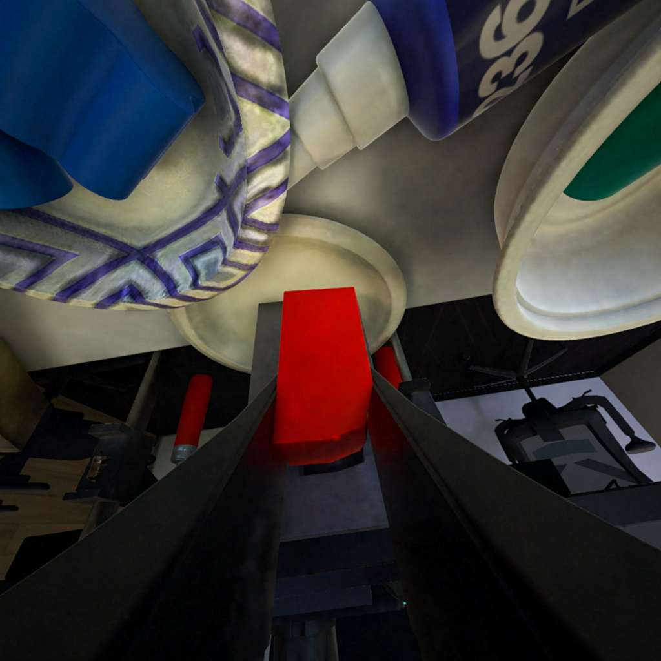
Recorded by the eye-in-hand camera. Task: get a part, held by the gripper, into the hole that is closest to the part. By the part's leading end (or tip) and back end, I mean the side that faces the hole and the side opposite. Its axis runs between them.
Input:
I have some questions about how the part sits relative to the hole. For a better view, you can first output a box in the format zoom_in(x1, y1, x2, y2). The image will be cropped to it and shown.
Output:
zoom_in(140, 240, 440, 540)
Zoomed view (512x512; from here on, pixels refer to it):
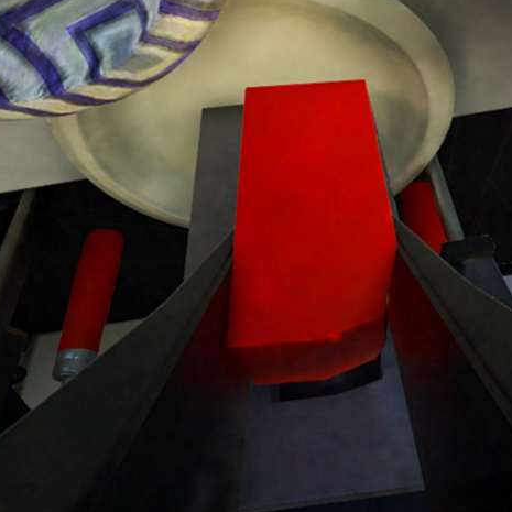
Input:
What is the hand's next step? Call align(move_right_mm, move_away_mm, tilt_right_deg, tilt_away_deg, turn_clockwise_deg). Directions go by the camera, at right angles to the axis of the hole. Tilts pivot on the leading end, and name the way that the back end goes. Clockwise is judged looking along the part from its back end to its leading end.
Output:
align(0.3, 1.9, -1, 0, -2)
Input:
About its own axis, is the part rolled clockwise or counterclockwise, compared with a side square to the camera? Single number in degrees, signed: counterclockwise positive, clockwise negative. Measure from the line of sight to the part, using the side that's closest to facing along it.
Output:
-2
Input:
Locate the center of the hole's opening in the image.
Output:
(322, 276)
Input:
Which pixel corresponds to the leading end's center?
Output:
(317, 249)
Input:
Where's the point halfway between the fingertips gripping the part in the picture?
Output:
(311, 226)
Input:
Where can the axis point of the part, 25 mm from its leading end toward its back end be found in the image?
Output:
(311, 193)
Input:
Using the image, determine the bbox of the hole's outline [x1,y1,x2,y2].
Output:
[266, 185, 384, 399]
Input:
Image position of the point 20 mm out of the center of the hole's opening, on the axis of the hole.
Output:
(318, 245)
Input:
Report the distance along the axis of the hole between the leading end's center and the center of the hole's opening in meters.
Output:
0.022 m
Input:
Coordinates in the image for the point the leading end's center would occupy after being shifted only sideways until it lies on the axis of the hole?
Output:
(318, 242)
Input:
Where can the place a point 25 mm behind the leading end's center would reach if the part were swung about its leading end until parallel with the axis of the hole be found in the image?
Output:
(310, 194)
